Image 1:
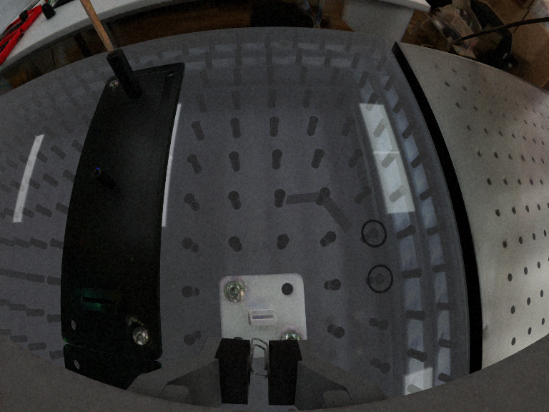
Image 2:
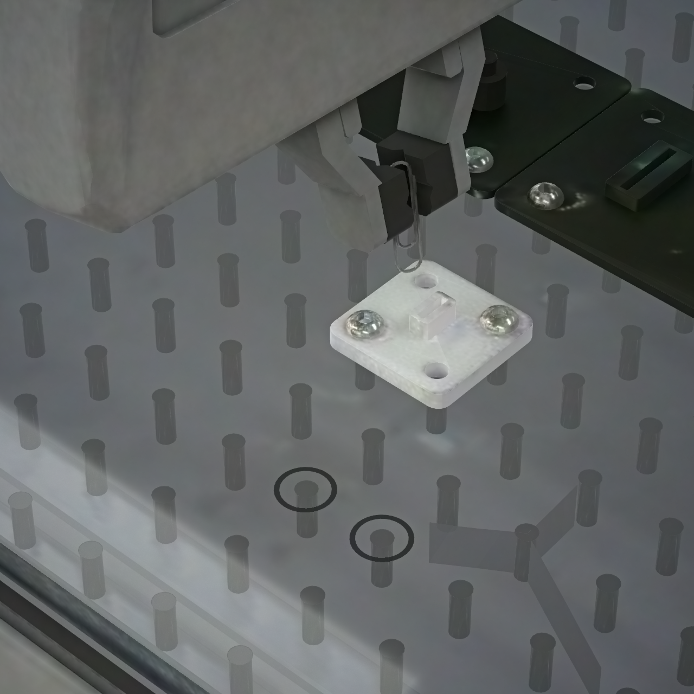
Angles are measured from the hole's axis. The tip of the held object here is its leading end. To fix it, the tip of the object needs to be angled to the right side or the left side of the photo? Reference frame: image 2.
It needs to be angled to the left side.

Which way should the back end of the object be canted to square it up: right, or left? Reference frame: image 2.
It should be canted right.

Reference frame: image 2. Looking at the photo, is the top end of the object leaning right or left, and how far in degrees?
Left, 5°

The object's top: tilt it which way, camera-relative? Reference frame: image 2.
Toward the camera.

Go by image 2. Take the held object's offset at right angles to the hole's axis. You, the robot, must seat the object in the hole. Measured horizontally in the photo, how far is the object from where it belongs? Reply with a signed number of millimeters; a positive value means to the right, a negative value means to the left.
-6.1 mm

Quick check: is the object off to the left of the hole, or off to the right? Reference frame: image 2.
It's off to the left.

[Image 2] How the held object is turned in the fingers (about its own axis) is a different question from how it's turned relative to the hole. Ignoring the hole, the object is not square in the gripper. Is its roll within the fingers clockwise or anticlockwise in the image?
Clockwise

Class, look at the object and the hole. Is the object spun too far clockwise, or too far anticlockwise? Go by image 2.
clockwise

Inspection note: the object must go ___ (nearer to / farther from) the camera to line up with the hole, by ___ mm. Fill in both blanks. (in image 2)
Nearer to, 6.7 mm

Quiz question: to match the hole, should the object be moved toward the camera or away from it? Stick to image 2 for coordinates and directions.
Toward it

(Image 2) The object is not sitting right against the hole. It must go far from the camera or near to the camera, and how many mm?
Near to the camera, by 6.7 mm.
